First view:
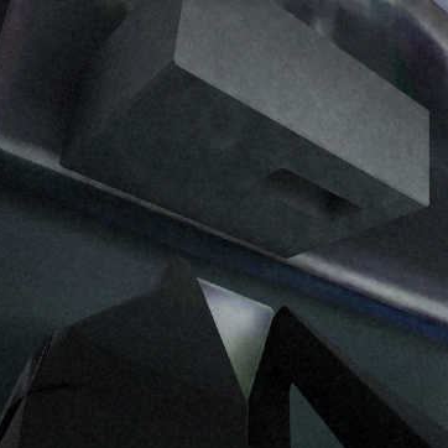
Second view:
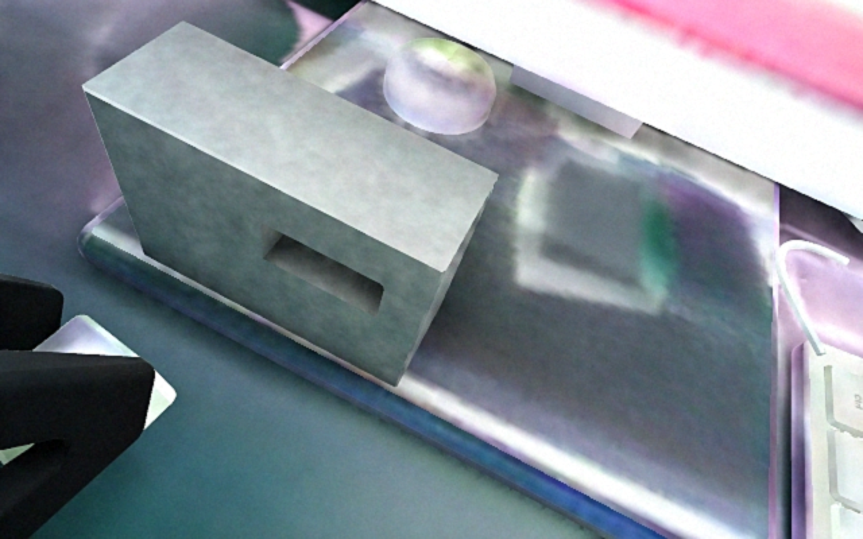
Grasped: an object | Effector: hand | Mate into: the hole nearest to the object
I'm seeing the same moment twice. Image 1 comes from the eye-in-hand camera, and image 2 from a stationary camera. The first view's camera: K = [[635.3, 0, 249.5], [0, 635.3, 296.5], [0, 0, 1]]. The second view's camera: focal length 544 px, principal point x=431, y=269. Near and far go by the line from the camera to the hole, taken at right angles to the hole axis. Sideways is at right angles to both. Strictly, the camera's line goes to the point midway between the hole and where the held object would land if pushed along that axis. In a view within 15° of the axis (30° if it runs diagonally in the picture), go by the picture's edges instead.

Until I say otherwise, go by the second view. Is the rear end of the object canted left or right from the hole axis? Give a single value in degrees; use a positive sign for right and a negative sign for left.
-8
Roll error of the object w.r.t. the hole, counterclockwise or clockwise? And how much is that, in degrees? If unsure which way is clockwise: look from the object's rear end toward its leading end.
21° counterclockwise
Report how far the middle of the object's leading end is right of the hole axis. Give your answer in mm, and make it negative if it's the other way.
-18.0
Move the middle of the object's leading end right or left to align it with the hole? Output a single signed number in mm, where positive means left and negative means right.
-18.0
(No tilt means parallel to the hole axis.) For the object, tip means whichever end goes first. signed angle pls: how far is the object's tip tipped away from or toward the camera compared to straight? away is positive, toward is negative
-9°
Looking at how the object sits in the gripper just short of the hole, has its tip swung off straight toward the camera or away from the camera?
Its tip has swung 9° toward the camera.
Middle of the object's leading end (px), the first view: x=222, y=293
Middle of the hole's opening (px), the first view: x=307, y=197
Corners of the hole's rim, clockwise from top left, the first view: x=248, y=185, x=282, y=167, x=364, y=209, x=328, y=223
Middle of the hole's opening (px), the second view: x=320, y=271
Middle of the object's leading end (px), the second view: x=129, y=351
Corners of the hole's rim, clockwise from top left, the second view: x=260, y=221, x=384, y=286, x=376, y=317, x=262, y=258
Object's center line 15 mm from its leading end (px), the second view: x=53, y=415
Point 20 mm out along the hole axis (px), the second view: x=264, y=346
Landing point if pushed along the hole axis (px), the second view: x=236, y=236
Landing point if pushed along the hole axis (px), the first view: x=235, y=170
